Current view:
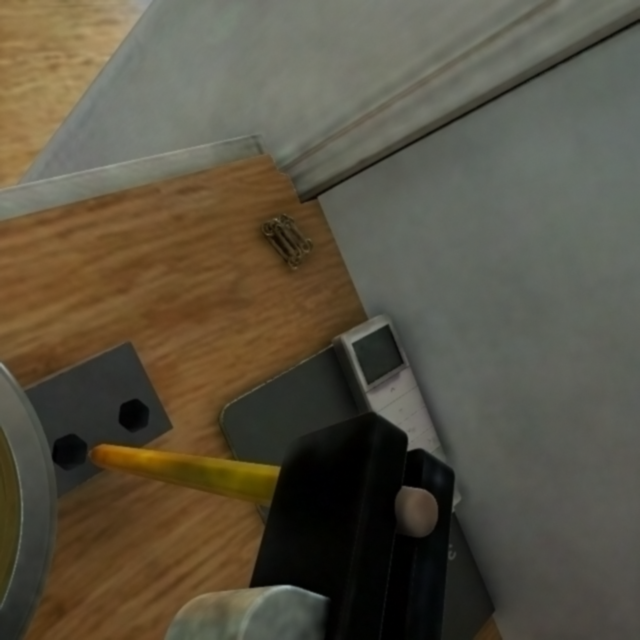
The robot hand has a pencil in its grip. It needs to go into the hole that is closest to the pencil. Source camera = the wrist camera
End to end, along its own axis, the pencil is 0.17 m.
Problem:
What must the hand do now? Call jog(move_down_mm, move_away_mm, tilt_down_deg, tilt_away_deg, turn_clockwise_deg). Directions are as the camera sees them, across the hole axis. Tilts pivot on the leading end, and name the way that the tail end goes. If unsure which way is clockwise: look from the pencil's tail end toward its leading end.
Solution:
jog(-0.9, -3.1, -4, 4, 0)
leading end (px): (87, 453)
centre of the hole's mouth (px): (69, 451)
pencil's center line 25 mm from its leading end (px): (109, 456)
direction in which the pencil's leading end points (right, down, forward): [-0.57, 0.12, 0.81]
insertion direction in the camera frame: [-0.62, 0.18, 0.76]
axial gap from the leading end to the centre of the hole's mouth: 9 mm
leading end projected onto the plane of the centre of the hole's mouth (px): (78, 453)
